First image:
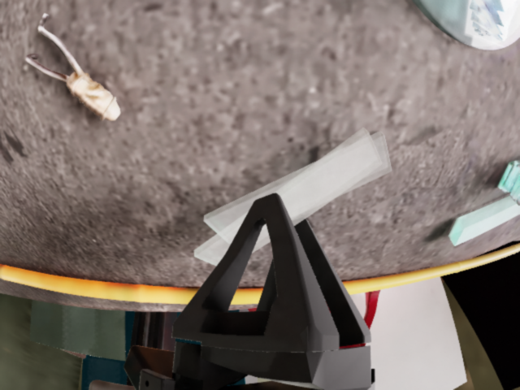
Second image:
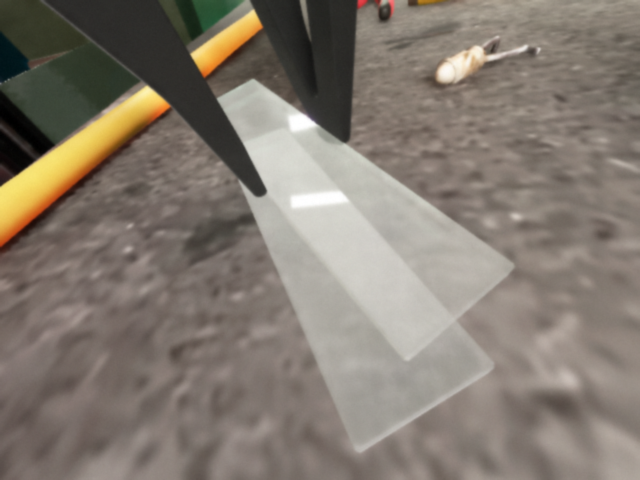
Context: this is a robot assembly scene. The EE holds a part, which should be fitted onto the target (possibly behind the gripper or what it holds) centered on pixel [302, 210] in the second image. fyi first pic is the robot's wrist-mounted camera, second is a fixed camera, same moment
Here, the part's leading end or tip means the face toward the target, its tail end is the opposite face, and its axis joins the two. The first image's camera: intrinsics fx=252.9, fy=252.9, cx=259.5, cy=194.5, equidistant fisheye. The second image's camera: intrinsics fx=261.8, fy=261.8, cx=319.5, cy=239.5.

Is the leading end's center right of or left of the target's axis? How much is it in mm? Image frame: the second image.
Right, 2.9 mm

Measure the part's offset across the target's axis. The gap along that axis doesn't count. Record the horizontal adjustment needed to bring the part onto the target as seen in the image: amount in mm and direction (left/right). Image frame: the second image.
2.9 mm left

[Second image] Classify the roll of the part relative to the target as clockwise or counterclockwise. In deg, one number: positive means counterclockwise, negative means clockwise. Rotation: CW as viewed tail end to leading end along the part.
+9

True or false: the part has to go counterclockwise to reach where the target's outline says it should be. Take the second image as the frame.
False.

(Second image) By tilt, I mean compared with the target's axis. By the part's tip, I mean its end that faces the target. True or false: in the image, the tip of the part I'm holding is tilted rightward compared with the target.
True

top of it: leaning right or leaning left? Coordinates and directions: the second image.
left

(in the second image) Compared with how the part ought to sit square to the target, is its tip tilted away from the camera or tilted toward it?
Away from the camera

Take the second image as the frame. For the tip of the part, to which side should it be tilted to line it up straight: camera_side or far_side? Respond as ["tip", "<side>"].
["tip", "camera_side"]

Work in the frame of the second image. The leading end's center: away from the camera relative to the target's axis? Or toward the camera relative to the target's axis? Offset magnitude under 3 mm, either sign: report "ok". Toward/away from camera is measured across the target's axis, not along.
Away

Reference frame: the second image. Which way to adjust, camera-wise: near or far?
Near.
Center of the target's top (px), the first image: (299, 196)
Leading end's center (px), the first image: (283, 206)
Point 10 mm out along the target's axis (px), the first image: (302, 208)
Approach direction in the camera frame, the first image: [-0.09, -0.67, 0.74]
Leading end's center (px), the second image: (301, 170)
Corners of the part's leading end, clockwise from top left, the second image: (202, 119), (258, 89), (507, 275), (406, 363)
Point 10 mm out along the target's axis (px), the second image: (295, 184)
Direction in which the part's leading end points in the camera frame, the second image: [0.19, 0.53, 0.83]
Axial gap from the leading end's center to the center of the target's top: 7.8 mm
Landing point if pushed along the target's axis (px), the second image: (306, 189)
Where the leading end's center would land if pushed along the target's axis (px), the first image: (281, 197)
